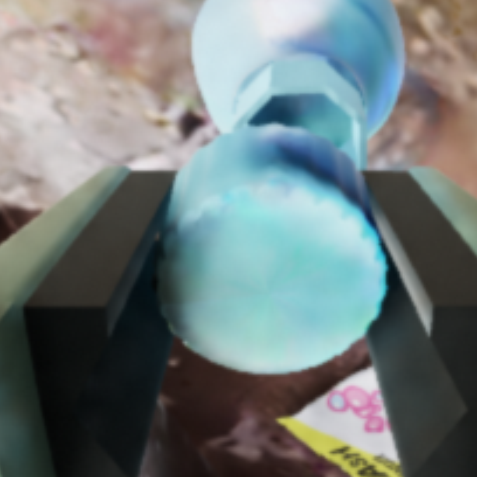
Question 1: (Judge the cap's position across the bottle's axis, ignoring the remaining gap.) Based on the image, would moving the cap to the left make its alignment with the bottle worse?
Yes
